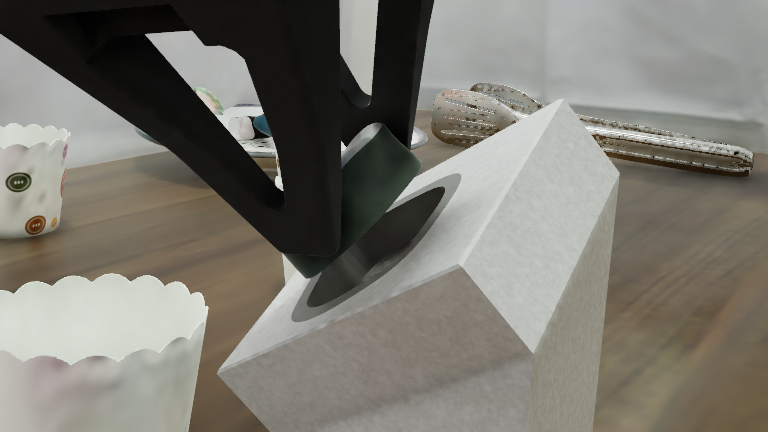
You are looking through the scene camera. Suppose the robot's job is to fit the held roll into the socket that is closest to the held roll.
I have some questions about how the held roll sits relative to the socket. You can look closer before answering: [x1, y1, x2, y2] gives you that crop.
[270, 120, 530, 380]
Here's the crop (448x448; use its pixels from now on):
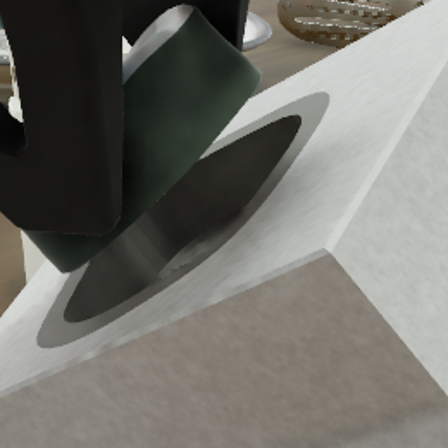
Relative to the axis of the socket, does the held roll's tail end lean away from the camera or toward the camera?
Away
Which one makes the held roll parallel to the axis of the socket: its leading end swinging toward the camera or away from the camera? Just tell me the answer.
Away
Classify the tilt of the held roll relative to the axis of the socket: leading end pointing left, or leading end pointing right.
Right
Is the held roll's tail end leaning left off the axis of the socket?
Yes
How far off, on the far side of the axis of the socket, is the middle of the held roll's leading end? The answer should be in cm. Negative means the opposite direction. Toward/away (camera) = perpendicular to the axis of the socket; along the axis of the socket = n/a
-0.09
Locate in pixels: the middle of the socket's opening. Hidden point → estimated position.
(179, 215)
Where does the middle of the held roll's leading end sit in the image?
(164, 176)
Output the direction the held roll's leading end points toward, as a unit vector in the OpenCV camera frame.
[0.70, 0.71, 0.11]
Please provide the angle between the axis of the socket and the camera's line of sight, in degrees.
75.8°
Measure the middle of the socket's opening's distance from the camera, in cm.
24.0 cm
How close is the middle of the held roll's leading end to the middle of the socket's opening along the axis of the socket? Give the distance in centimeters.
0.57 cm
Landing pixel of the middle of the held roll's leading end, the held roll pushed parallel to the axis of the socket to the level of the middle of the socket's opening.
(190, 207)
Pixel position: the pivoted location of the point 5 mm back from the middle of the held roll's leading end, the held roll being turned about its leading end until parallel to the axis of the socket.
(141, 148)
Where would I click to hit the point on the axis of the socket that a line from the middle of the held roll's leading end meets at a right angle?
(153, 184)
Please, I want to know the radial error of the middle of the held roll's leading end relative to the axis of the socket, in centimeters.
0.20 cm
